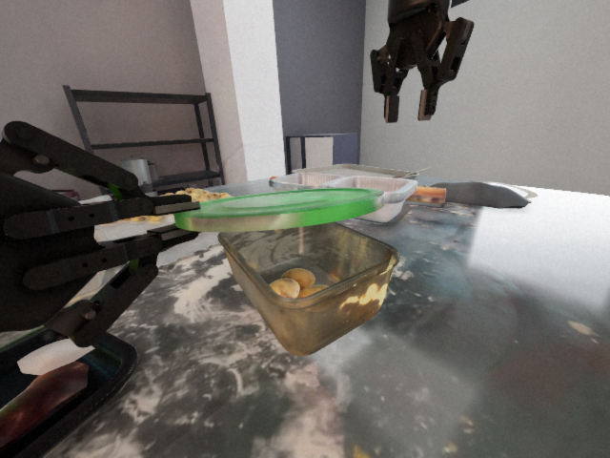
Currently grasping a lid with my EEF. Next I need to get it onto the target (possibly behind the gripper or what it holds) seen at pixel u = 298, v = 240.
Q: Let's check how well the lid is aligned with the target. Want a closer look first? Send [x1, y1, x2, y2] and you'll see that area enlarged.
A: [140, 50, 480, 390]
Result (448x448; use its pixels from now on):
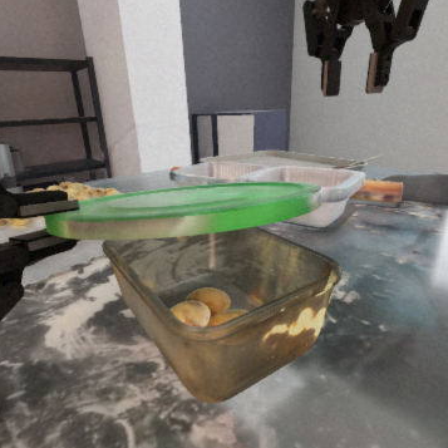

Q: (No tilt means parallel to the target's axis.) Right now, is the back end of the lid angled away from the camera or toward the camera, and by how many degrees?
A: Away from the camera, 9 degrees

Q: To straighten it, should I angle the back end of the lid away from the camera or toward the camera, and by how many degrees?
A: Toward the camera, 9 degrees

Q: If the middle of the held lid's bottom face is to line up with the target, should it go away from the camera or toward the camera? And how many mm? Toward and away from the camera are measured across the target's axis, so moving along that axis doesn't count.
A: Hard to tell from this view: somewhere between 7 mm toward and 3 mm away. A closer look or another angle would help.

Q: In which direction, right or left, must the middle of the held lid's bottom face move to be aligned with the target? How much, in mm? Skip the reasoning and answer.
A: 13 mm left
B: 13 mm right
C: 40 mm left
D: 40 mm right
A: B

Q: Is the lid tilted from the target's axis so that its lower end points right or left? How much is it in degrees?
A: right, 2 degrees

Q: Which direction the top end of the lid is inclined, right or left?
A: It is inclined to the left.
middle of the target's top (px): [208, 251]
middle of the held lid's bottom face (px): [188, 208]
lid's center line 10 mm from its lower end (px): [187, 195]
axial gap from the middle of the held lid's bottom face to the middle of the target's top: 36 mm
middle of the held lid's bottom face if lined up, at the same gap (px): [205, 208]
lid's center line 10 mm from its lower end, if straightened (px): [187, 195]
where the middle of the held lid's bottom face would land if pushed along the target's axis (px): [191, 250]
